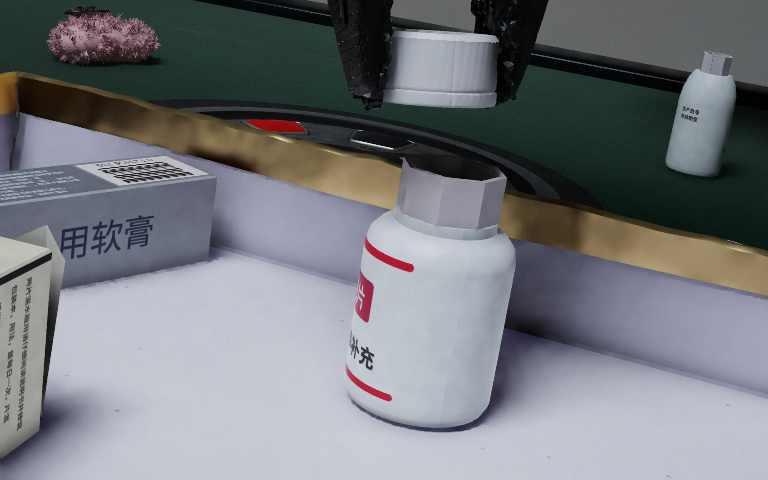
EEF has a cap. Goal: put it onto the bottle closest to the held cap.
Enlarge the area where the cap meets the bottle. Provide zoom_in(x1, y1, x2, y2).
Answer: zoom_in(240, 0, 560, 320)
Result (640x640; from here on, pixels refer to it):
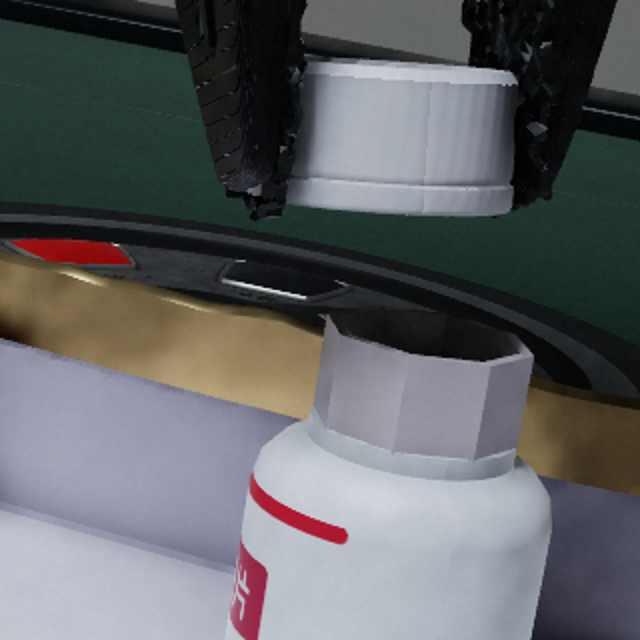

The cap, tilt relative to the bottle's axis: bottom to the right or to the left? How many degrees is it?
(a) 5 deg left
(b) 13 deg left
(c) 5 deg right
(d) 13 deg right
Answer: c

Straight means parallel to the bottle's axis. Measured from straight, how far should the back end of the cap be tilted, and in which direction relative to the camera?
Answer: 6°, toward the camera

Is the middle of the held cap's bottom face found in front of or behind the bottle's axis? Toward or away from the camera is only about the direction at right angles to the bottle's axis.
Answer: In front

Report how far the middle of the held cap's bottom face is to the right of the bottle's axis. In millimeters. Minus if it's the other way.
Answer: -8

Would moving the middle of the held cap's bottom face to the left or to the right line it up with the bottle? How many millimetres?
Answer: Right, 8 mm

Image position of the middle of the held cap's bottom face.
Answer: (378, 202)

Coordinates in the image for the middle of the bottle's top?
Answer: (429, 334)

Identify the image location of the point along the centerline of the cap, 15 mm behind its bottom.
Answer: (388, 66)

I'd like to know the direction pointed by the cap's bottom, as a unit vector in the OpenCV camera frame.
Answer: [-0.06, 0.98, 0.19]

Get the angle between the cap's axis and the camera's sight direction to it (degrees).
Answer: 85 deg

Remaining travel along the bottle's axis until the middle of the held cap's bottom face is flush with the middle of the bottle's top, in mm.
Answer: 15 mm

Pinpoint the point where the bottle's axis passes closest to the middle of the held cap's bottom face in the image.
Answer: (452, 206)

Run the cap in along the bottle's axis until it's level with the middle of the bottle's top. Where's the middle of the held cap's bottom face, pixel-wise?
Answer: (356, 331)
